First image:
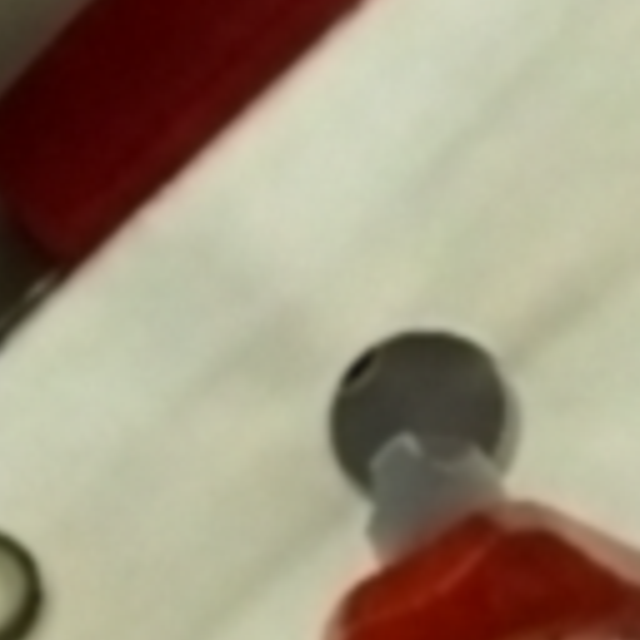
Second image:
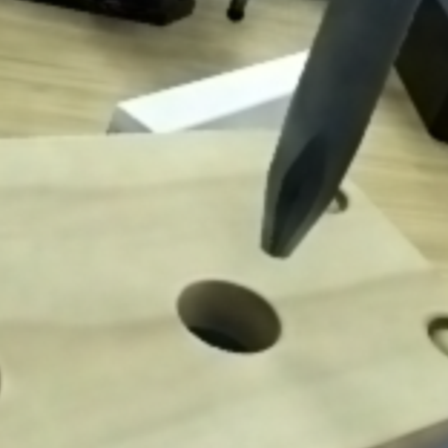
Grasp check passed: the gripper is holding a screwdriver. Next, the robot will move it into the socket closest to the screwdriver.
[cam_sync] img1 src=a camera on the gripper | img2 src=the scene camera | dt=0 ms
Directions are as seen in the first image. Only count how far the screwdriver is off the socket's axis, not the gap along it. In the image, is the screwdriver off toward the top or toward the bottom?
Bottom
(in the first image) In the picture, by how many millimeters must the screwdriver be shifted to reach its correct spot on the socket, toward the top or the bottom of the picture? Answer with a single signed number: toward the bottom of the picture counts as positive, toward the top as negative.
-1.3 mm
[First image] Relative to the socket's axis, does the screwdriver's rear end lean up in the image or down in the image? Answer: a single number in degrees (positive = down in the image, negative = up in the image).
9
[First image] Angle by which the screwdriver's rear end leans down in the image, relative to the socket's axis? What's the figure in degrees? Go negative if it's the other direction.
9
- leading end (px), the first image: (412, 458)
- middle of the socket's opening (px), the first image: (426, 424)
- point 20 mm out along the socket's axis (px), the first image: (455, 455)
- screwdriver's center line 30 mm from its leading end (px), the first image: (465, 581)
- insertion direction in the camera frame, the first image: [0.00, -0.11, 0.99]
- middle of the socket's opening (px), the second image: (230, 314)
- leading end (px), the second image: (274, 252)
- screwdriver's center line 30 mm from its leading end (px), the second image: (355, 48)
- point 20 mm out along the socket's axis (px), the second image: (279, 200)
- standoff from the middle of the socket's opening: 11.3 mm
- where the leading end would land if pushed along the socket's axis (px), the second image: (246, 314)
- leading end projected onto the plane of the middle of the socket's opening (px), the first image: (397, 440)
